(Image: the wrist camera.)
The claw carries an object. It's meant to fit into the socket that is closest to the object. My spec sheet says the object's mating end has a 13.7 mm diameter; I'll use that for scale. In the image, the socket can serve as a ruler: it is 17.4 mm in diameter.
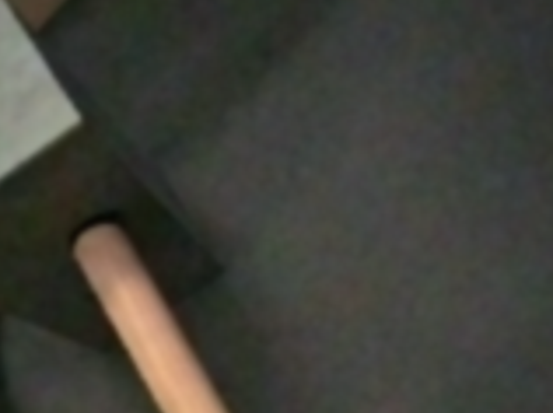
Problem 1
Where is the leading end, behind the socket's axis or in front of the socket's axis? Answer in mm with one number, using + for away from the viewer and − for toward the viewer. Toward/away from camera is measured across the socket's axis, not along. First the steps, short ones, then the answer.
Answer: Leading end at (97, 239), socket at (101, 233)
Gap along the axis ≈ 2.0 mm
Pushed straight in, it lands at (93, 232)
Its miss has a component of 4.6 px toward the viewer
Scale that way ≈ 2.16 px/mm
Offset = 4.6 / 2.16 = 2.1 mm
Answer: -2.1

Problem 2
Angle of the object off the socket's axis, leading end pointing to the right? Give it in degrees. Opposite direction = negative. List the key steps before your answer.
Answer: Leading end at (97, 239)
50 mm back along its center line: (192, 404)
If it were straight, that would be at (201, 402)
The difference has a component of 8.7 px to the left
At about 4.2 px/mm, that's 8.7 / 4.2 = 2.1 mm
Its tail end leans asin(2.1 / 50) = 2° that way, so its leading end points to the right
Answer: 2
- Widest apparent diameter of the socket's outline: 69 px
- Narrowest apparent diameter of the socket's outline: 37 px
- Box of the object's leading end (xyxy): [71, 220, 123, 256]
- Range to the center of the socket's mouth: 20.2 cm
